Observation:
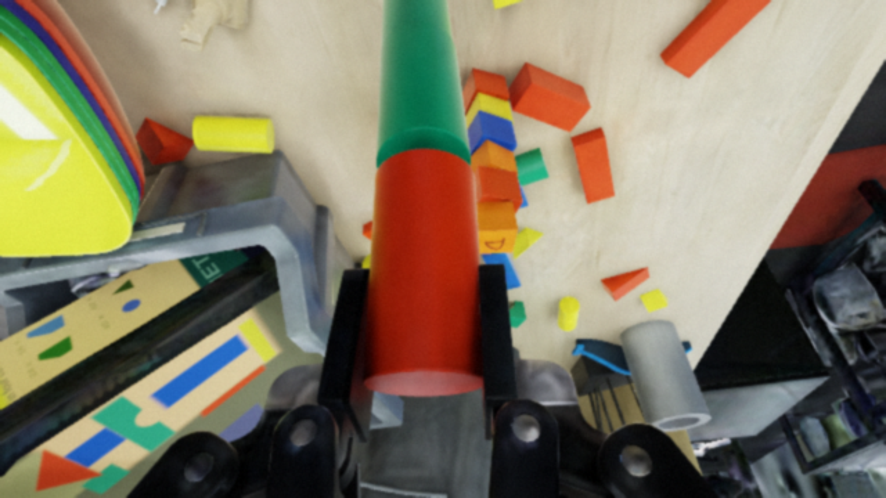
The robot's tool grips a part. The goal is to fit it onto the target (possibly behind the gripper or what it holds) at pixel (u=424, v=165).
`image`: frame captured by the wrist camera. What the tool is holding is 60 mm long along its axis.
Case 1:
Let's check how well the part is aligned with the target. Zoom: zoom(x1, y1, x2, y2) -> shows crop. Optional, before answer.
zoom(240, 20, 650, 430)
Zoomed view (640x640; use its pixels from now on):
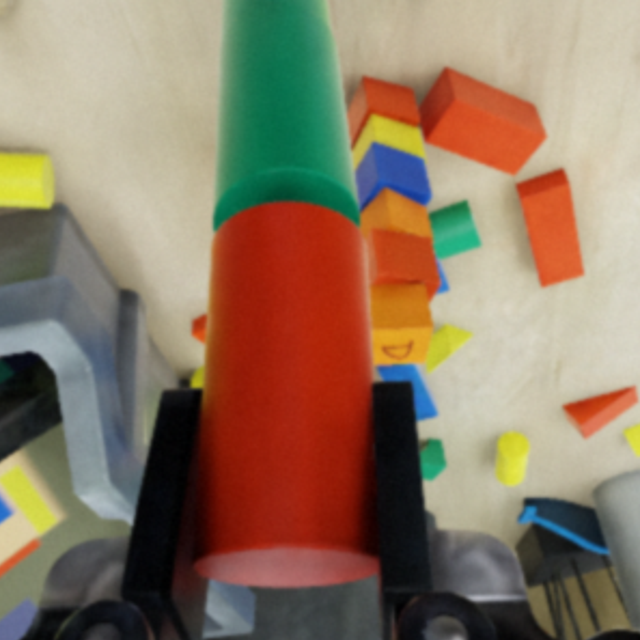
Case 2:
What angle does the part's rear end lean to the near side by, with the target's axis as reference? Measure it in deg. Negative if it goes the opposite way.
-8
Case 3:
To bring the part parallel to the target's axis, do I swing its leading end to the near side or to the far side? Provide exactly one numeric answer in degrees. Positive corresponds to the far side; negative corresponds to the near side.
+8
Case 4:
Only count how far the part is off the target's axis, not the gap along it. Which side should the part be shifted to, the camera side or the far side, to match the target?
The far side, 1.8 mm.
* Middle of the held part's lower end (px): (289, 250)
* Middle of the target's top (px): (287, 228)
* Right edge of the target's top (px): (361, 224)
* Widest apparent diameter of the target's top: 148 px
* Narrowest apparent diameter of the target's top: 108 px
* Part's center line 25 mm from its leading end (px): (289, 367)
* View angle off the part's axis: 54 degrees
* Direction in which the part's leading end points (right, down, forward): [-0.02, -0.88, 0.47]
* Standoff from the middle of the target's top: 8.0 mm
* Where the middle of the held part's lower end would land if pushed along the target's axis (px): (287, 221)
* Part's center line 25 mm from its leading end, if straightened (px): (295, 356)
